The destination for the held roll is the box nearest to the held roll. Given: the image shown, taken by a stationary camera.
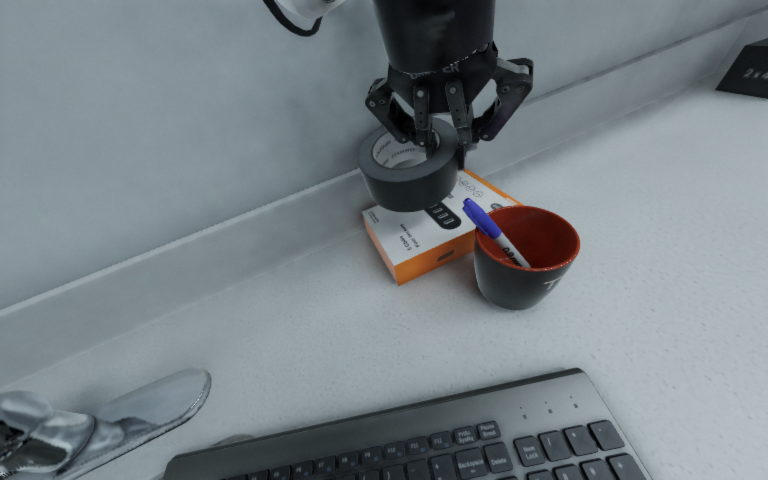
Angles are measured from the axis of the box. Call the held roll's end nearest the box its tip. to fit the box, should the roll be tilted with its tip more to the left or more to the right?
left
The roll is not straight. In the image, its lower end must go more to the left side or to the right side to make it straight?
left
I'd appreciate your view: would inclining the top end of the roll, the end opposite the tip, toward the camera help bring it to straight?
No
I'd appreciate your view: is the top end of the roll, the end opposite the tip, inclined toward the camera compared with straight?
Yes
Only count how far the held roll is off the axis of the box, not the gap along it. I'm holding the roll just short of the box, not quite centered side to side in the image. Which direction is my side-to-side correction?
Rightward.
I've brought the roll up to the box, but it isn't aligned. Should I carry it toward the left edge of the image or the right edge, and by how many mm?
The right edge, 29.9 mm
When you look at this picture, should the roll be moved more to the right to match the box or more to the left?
right
